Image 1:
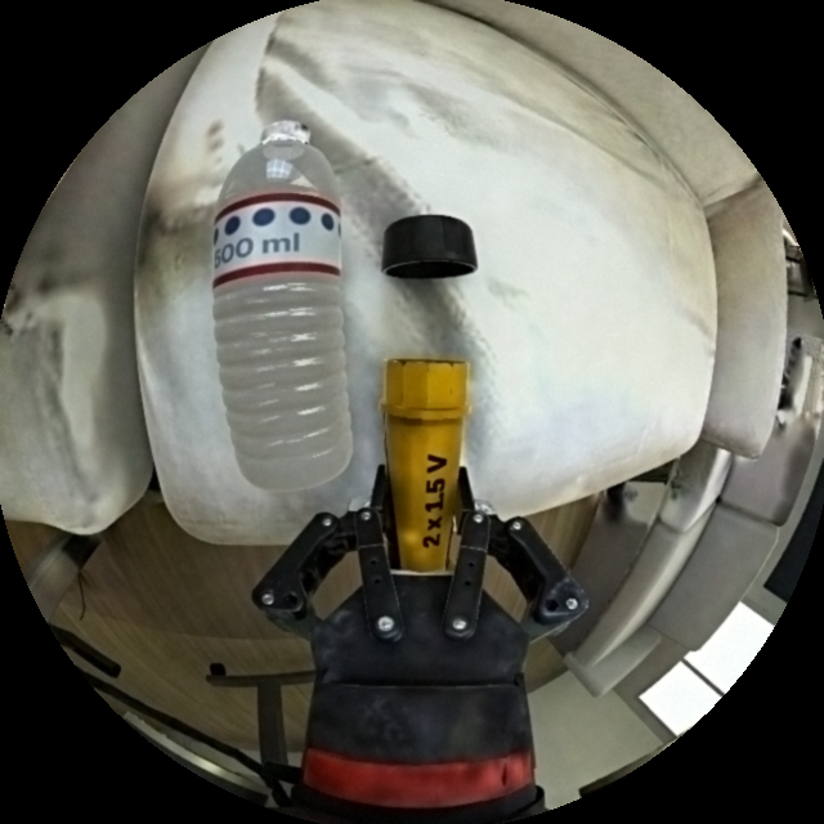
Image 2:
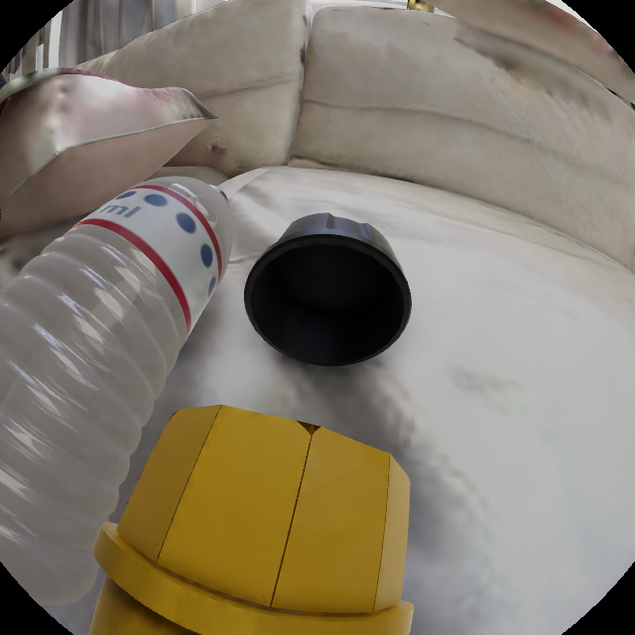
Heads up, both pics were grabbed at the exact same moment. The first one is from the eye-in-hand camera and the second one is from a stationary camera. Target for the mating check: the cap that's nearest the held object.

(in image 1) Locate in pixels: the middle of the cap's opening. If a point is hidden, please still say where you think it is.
(429, 271)
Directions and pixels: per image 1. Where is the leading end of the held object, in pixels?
(426, 360)
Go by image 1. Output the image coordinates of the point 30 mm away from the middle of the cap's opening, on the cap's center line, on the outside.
(431, 325)
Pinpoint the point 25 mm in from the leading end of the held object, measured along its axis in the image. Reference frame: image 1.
(425, 406)
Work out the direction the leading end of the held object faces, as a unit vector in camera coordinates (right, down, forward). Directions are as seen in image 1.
[0.03, -0.98, -0.21]
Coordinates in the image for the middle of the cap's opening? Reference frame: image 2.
(326, 314)
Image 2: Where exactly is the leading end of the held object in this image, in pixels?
(282, 472)
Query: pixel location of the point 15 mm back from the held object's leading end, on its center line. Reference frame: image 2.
(262, 547)
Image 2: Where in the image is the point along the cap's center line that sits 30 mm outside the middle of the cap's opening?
(316, 399)
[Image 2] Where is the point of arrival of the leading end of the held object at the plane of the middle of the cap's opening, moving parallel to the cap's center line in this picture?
(311, 305)
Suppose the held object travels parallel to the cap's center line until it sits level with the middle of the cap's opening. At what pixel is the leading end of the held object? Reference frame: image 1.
(422, 269)
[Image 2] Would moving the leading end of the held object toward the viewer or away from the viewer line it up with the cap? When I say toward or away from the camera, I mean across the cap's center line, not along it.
away
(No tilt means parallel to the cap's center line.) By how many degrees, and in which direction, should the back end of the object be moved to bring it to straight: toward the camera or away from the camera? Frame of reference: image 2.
2°, away from the camera
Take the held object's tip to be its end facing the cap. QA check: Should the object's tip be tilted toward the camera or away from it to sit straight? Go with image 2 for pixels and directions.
The tip should be tilted 2° toward the camera.
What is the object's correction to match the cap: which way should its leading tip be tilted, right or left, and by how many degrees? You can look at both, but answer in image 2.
Left, 5 degrees
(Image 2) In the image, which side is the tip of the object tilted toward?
Right
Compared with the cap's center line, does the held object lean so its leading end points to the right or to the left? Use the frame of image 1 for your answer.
right
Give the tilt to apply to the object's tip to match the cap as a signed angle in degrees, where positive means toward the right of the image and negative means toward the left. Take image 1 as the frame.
-4°
